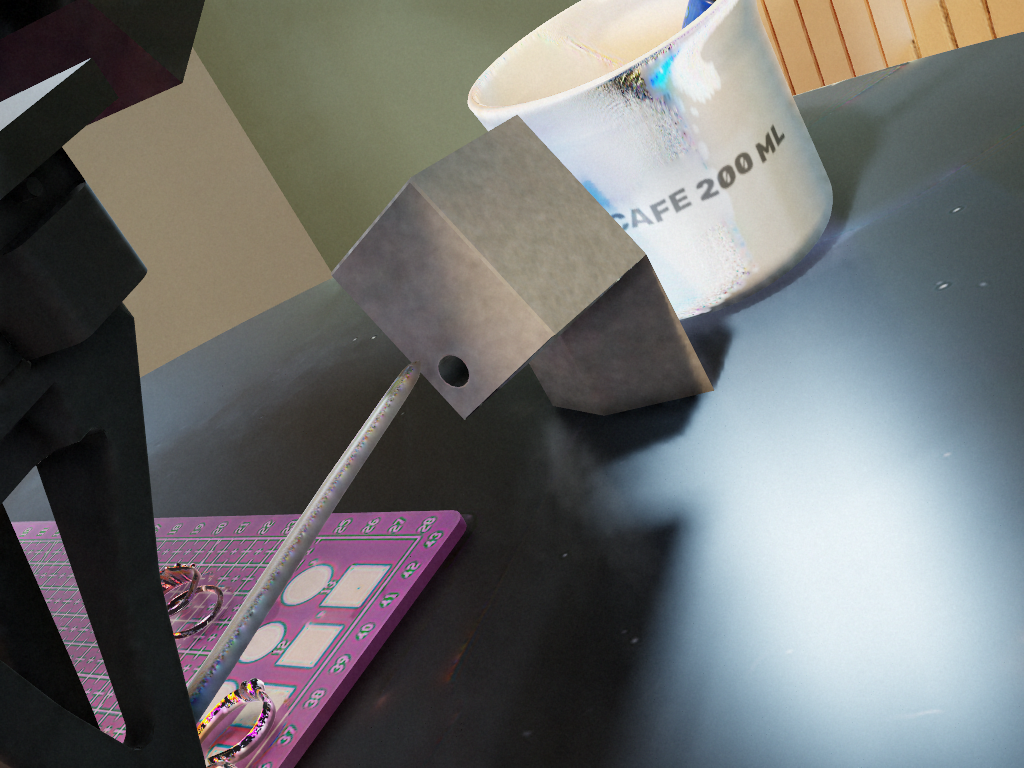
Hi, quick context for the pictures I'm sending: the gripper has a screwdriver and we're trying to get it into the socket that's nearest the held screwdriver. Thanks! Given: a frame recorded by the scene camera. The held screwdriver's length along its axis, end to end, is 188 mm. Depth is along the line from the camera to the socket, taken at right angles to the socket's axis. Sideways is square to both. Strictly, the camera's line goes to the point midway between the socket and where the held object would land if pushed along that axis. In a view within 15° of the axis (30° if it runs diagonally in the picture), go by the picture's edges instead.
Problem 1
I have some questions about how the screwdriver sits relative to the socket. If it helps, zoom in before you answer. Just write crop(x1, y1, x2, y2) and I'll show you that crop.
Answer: crop(340, 290, 530, 480)
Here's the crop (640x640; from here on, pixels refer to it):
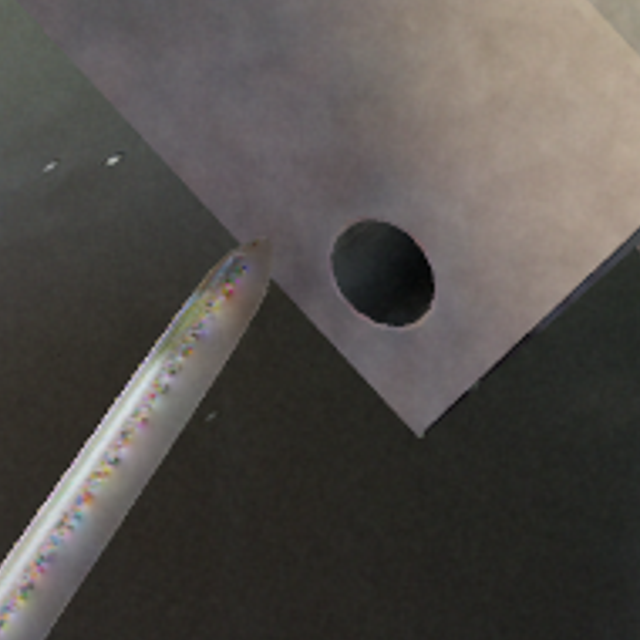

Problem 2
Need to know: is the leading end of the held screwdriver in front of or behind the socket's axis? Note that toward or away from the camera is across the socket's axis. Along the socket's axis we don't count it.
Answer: behind

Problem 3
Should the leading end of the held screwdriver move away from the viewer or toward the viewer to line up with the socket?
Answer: toward

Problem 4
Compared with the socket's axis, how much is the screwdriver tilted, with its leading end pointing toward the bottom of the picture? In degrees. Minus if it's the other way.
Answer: -12

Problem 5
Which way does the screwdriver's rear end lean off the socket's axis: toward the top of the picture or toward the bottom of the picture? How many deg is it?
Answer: down, 12°
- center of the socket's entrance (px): (382, 273)
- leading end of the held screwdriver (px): (266, 241)
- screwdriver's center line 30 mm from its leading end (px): (46, 557)
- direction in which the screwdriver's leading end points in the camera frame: [0.38, -0.62, 0.69]
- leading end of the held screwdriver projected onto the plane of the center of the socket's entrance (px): (306, 209)
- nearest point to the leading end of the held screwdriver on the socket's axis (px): (343, 305)
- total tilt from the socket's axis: 13°
